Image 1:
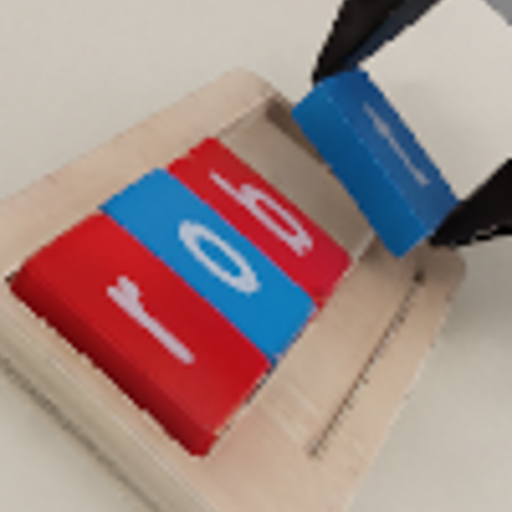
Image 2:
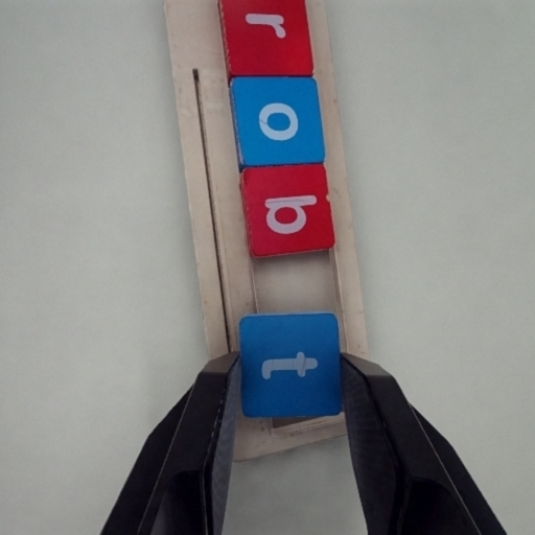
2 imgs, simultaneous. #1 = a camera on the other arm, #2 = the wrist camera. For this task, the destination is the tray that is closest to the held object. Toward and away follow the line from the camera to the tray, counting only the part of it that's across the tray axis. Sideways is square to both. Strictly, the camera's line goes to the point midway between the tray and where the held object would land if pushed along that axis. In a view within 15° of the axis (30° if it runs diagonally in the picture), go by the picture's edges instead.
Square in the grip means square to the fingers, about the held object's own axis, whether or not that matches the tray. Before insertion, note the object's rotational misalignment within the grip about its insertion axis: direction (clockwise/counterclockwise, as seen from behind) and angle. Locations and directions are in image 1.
Counterclockwise, 4°
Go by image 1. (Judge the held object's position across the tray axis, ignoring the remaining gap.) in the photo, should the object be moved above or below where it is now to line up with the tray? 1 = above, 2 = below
1
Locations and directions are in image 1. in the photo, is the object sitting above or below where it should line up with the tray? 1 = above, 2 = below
2
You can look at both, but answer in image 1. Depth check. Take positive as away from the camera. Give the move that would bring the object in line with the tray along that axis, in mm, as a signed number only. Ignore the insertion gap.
-3.5
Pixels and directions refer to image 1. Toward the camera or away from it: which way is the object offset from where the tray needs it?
Away
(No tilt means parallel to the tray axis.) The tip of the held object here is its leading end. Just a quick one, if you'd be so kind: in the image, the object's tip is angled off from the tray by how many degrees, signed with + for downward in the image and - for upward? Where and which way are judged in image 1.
-13°
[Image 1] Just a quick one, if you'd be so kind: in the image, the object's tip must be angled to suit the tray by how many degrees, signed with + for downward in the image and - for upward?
+13°
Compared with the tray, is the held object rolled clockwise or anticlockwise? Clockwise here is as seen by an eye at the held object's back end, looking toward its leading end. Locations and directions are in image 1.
clockwise
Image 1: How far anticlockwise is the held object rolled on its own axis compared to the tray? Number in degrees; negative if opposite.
-5
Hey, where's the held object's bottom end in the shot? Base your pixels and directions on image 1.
(364, 173)
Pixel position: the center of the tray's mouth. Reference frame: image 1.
(305, 177)
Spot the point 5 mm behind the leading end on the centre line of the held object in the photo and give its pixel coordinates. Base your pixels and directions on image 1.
(380, 158)
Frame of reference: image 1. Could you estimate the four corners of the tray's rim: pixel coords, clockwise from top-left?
(192, 149), (272, 94), (397, 203), (342, 280)
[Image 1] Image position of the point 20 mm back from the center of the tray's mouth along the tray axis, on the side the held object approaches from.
(354, 94)
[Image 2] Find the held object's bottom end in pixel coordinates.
(289, 358)
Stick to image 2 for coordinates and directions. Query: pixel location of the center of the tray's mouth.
(304, 338)
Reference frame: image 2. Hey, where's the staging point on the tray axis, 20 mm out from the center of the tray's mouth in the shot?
(324, 351)
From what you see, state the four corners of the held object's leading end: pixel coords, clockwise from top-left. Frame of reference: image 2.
(241, 313), (332, 310), (337, 404), (245, 406)
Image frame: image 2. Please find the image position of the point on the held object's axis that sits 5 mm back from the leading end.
(289, 362)
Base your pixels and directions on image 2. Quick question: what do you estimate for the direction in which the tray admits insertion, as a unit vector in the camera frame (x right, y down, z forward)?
[-0.20, 0.02, 0.98]
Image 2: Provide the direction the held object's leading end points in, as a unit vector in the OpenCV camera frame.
[0.04, 0.06, 1.00]
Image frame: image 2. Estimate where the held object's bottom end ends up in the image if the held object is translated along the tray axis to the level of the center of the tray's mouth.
(283, 352)
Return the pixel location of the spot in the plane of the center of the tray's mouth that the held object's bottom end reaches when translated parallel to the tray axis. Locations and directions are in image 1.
(344, 204)
